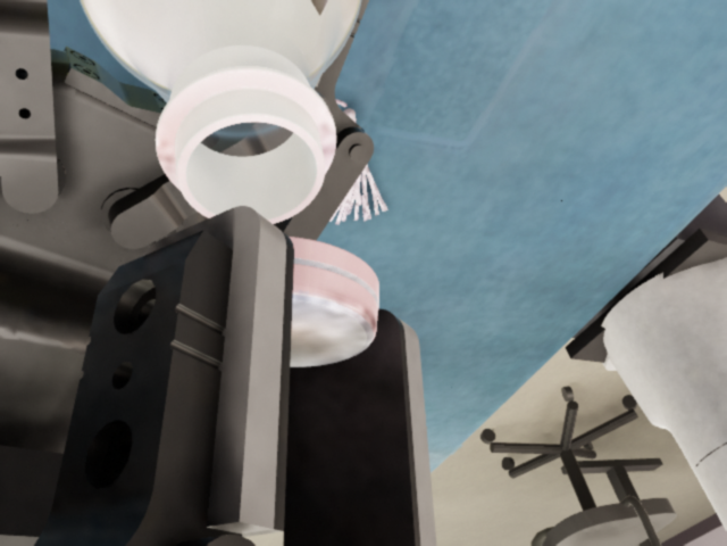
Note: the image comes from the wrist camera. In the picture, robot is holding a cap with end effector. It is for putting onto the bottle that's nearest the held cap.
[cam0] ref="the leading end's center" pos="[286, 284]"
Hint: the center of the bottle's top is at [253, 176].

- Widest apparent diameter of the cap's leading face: 187 px
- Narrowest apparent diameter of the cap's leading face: 87 px
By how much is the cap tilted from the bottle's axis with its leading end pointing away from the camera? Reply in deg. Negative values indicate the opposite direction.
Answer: -10.8
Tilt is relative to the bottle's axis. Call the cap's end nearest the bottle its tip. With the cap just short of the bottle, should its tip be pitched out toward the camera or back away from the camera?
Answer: Back away from the camera
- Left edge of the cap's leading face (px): [193, 281]
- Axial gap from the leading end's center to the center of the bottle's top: 21 mm
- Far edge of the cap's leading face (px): [295, 323]
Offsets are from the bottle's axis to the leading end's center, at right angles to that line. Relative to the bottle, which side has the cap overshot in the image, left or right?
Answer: Right
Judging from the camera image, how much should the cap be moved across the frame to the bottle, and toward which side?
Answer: 3 mm toward the left
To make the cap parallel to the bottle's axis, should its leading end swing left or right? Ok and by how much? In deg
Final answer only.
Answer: Left, 12.3 degrees
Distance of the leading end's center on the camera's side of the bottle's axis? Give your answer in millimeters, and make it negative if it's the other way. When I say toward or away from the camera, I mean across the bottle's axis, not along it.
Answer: -4
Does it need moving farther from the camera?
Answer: No.
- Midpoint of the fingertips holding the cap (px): [289, 329]
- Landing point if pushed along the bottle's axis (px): [271, 190]
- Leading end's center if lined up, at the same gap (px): [266, 271]
